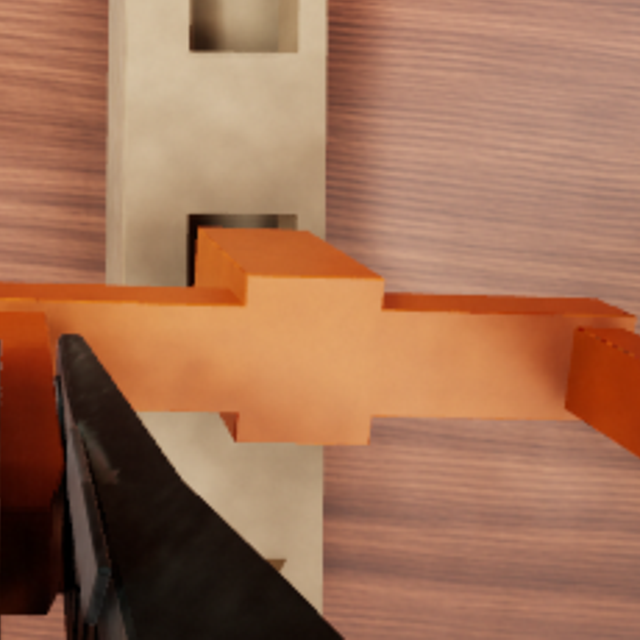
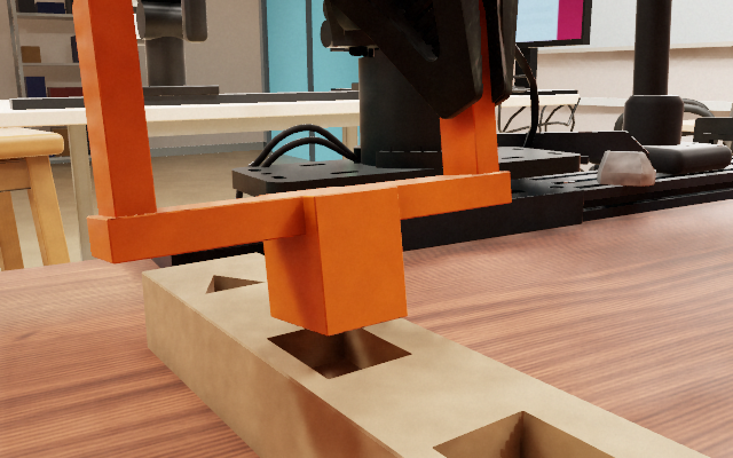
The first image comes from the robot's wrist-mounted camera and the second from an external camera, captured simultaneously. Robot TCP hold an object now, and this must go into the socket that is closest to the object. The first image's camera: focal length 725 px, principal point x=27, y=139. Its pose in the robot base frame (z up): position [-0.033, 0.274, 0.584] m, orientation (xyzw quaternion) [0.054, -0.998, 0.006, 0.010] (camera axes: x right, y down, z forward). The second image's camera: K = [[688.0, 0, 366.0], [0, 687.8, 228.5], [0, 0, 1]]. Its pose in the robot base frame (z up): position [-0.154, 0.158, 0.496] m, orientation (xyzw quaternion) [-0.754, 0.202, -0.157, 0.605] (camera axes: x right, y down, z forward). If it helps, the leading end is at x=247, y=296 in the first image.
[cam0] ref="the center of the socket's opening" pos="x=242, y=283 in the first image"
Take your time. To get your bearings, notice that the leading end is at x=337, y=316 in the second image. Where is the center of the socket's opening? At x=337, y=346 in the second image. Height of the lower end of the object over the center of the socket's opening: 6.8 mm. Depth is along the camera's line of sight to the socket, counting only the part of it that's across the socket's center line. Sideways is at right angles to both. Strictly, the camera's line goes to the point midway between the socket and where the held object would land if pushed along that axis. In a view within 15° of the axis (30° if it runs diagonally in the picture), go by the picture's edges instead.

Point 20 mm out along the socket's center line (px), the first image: x=276, y=304
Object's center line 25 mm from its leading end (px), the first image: x=295, y=347
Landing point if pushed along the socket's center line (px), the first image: x=237, y=289
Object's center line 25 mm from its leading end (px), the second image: x=327, y=213
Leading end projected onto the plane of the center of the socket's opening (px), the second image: x=337, y=343
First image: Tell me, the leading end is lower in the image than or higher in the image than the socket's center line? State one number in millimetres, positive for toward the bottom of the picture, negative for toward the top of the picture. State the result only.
1.6
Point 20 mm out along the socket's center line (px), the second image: x=335, y=266
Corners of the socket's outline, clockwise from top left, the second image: x=265, y=338, x=344, y=319, x=412, y=354, x=328, y=379
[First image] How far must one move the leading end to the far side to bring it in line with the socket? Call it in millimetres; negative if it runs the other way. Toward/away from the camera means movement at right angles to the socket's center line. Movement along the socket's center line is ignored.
0.2
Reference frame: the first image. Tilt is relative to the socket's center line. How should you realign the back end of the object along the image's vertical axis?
Tilt it up
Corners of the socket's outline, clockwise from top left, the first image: x=187, y=213, x=297, y=214, x=296, y=353, x=186, y=353
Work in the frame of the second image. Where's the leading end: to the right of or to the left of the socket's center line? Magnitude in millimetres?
0.1 mm right
